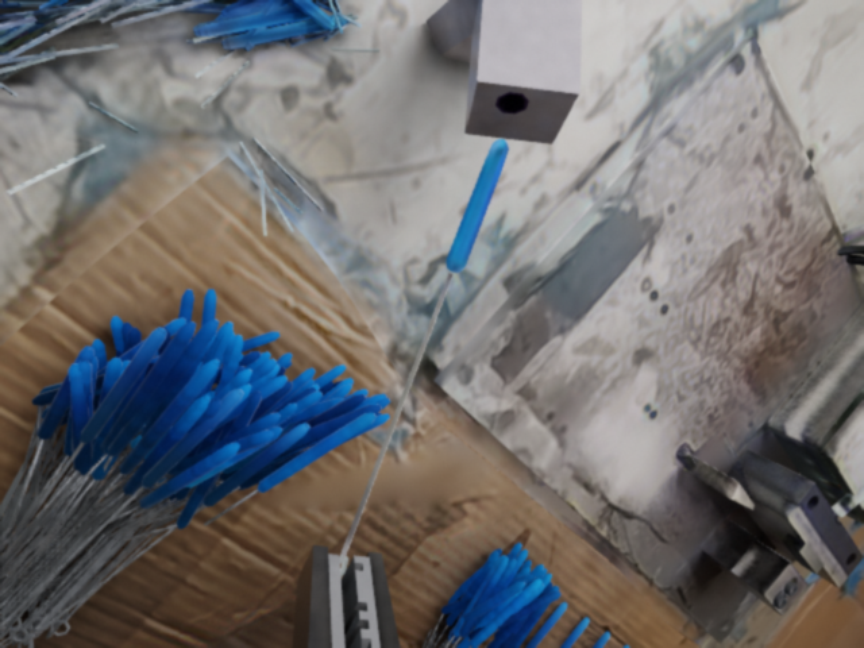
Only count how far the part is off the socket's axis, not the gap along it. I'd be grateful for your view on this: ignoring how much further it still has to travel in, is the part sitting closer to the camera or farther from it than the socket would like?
farther
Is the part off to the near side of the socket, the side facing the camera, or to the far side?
far
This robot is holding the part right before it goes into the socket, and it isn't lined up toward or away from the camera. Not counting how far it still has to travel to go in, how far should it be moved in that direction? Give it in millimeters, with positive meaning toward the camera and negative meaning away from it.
+1.6 mm
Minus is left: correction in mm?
2.2 mm
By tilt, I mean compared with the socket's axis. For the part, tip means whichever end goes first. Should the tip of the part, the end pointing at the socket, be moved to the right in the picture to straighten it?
No
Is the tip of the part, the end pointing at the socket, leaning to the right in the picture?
Yes
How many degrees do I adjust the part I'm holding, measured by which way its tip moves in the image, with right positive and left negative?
-15.7°
